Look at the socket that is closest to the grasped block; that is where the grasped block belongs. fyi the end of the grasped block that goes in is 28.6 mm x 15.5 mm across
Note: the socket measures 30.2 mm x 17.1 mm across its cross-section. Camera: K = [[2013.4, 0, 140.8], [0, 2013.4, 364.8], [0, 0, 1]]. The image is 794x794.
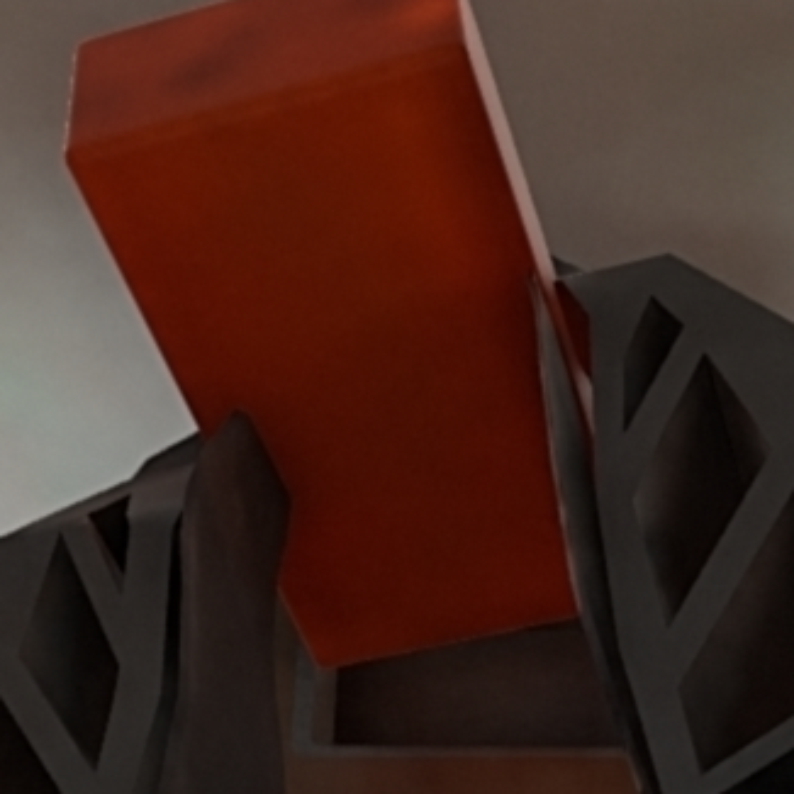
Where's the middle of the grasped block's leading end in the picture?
(473, 579)
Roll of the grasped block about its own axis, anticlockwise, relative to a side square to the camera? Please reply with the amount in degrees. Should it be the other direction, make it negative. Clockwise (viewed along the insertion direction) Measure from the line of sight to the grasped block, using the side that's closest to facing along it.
-10
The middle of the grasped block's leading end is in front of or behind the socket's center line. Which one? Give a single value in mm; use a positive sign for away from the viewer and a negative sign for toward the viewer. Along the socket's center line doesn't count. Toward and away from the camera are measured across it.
6
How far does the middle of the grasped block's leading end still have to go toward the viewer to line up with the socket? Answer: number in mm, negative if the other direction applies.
6
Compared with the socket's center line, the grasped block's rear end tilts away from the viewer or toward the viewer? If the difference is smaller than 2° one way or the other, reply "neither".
away
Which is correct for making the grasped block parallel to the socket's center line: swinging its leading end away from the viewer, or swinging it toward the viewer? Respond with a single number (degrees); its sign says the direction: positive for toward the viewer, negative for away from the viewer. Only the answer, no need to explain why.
-15
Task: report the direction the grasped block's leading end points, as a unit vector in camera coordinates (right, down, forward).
[0.35, 0.71, 0.62]
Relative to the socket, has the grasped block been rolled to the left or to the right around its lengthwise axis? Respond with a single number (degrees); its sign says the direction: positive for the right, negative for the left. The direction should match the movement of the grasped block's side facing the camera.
9
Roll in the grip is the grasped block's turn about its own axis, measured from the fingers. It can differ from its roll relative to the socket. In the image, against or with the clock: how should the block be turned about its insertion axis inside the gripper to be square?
with the clock
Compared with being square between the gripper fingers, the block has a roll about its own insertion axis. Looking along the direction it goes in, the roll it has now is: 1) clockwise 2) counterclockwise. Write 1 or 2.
2
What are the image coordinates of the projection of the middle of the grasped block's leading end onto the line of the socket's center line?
(483, 639)
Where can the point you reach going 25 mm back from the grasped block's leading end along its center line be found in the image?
(396, 379)
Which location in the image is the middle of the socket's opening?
(486, 657)
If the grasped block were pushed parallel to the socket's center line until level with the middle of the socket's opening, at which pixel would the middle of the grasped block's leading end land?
(477, 597)
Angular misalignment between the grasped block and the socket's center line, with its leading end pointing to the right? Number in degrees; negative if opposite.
7
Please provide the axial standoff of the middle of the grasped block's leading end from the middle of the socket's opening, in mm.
4
